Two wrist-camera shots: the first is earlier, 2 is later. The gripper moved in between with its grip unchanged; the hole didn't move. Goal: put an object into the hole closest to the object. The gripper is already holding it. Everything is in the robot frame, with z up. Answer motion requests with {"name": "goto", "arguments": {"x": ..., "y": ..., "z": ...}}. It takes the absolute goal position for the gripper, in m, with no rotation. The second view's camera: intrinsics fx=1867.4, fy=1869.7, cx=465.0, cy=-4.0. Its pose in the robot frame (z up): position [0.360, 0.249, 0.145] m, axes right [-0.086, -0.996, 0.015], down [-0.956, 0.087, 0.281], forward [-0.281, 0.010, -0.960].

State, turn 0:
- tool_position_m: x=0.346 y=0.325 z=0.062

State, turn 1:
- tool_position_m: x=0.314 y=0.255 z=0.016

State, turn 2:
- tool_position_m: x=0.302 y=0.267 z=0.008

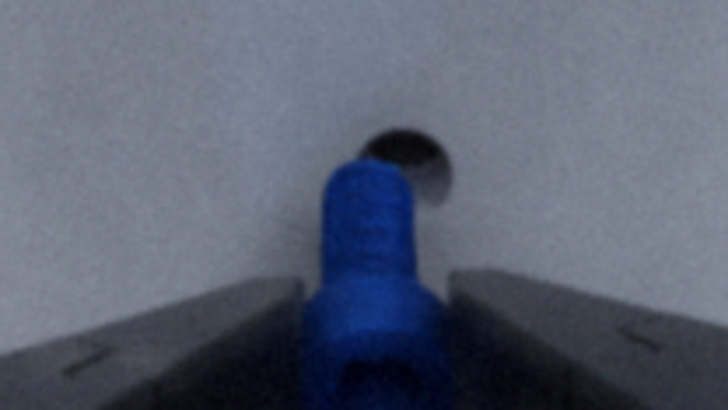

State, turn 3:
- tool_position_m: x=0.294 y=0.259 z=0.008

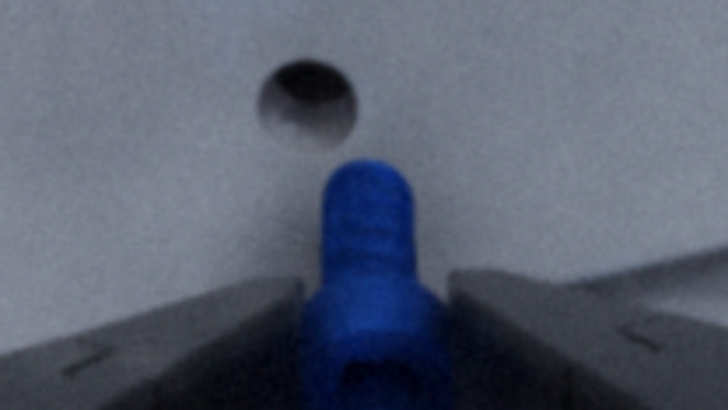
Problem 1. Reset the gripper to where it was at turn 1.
{"name": "goto", "arguments": {"x": 0.314, "y": 0.255, "z": 0.016}}
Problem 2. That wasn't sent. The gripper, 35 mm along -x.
{"name": "goto", "arguments": {"x": 0.259, "y": 0.259, "z": 0.008}}
